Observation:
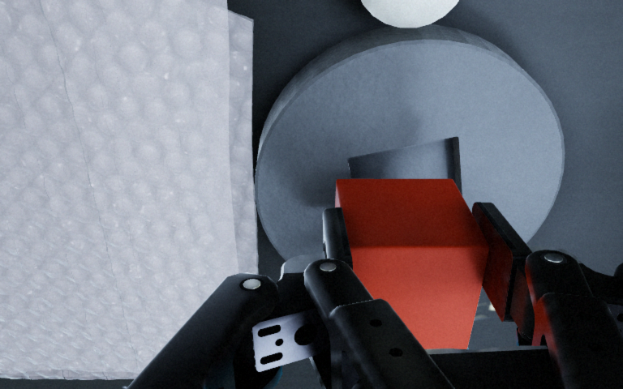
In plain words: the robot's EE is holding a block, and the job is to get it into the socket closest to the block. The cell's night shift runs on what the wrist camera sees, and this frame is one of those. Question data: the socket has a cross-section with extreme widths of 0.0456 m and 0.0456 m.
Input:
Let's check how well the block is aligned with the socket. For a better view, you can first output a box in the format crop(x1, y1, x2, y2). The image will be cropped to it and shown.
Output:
crop(230, 59, 560, 389)
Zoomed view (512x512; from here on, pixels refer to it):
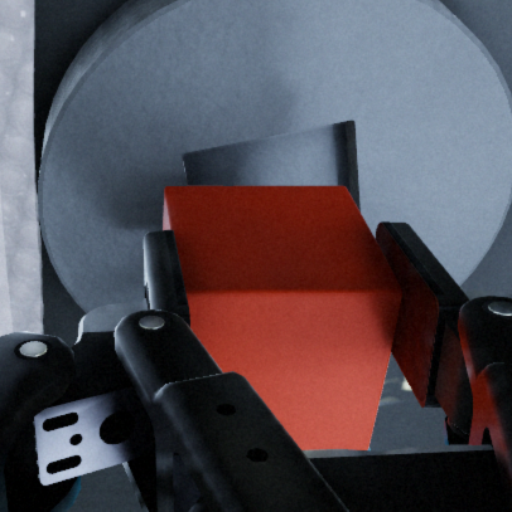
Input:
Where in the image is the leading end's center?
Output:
[247, 260]
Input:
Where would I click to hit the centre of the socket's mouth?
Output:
[276, 207]
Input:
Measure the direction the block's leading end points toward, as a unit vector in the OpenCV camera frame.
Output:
[-0.03, -0.50, 0.86]
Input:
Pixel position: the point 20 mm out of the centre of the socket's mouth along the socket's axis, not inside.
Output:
[290, 250]
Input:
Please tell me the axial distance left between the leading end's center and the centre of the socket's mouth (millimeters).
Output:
22.8
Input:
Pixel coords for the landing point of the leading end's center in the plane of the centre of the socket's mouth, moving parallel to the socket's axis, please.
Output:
[234, 210]
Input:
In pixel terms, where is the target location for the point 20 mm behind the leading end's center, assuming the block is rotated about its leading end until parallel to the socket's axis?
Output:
[260, 312]
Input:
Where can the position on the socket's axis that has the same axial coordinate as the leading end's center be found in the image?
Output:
[292, 257]
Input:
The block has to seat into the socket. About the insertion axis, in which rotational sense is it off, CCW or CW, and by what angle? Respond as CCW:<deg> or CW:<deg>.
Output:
CW:13
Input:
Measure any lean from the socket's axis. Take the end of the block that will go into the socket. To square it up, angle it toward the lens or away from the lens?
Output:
Toward the lens
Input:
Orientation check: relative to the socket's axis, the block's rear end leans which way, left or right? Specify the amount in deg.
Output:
1 degree right
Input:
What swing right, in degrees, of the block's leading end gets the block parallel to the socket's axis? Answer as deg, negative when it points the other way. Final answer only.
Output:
1
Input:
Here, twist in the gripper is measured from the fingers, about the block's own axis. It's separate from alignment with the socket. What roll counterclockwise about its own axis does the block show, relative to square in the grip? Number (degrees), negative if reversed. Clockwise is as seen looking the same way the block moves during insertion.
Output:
-2
